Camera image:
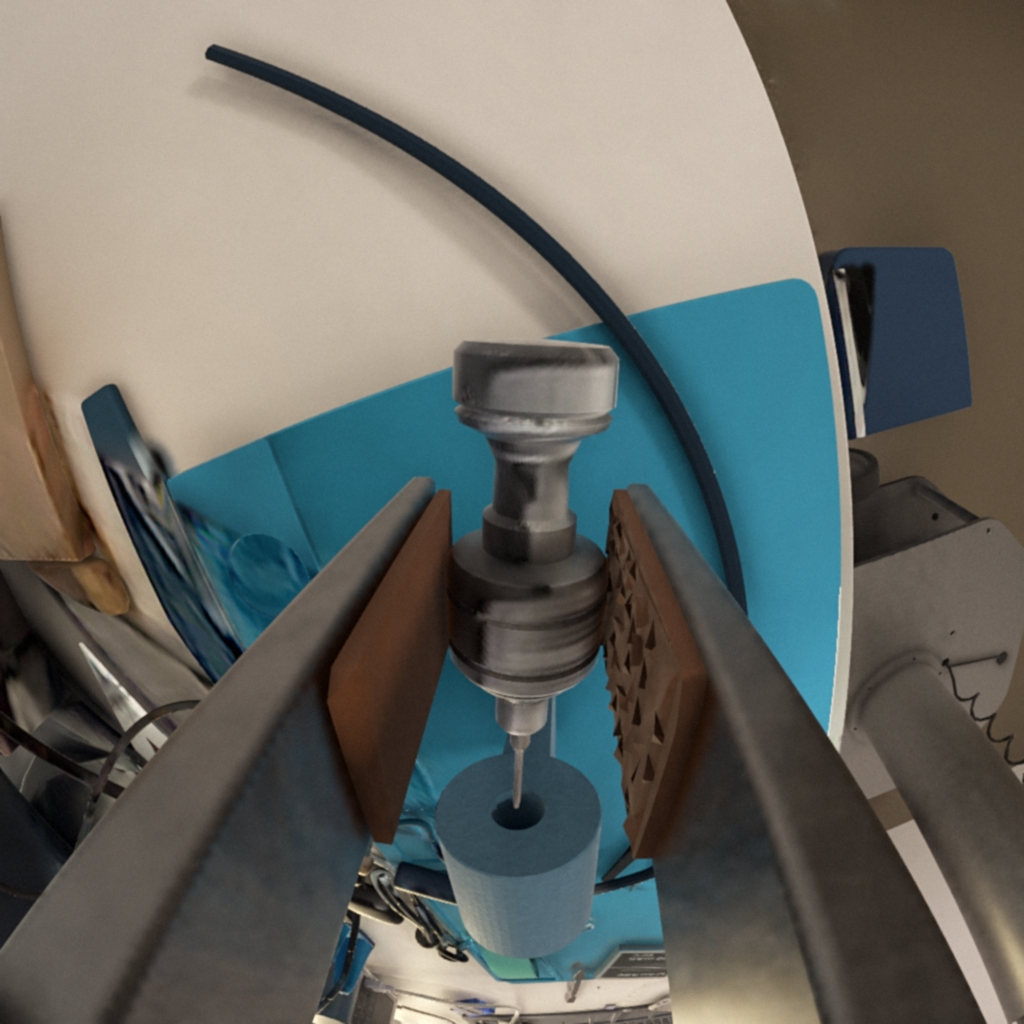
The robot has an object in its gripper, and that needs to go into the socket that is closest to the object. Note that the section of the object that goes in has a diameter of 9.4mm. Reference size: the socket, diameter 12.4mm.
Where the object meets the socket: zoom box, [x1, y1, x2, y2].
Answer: [390, 680, 620, 910]
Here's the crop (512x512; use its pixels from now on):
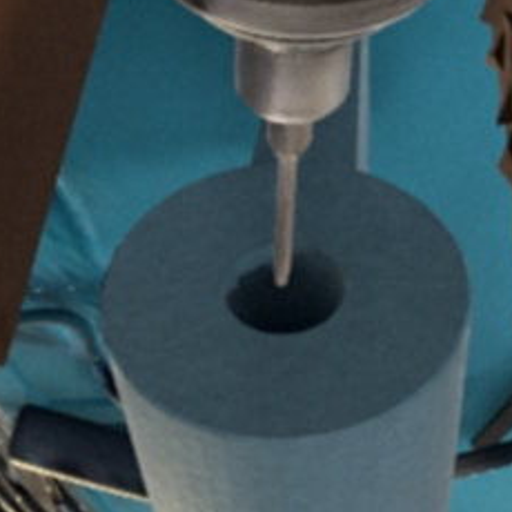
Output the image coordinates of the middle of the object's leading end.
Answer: (280, 283)
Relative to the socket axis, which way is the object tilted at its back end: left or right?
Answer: Right
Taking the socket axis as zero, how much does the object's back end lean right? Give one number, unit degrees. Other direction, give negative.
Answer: 4.8
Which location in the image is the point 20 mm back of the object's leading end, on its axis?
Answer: (288, 145)
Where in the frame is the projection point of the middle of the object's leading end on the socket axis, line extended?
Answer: (282, 257)
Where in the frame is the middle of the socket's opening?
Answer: (284, 287)
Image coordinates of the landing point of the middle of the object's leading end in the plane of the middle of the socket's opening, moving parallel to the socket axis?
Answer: (283, 313)
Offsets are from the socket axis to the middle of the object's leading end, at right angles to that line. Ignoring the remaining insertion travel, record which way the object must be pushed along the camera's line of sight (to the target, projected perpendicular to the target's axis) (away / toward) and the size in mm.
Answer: Away, 3 mm
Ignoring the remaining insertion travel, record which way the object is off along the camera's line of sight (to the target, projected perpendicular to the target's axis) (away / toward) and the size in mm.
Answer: Toward, 3 mm
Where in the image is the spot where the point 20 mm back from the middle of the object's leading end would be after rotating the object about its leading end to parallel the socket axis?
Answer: (269, 145)
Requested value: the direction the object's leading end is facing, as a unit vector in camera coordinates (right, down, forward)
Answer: [-0.03, 0.94, 0.35]
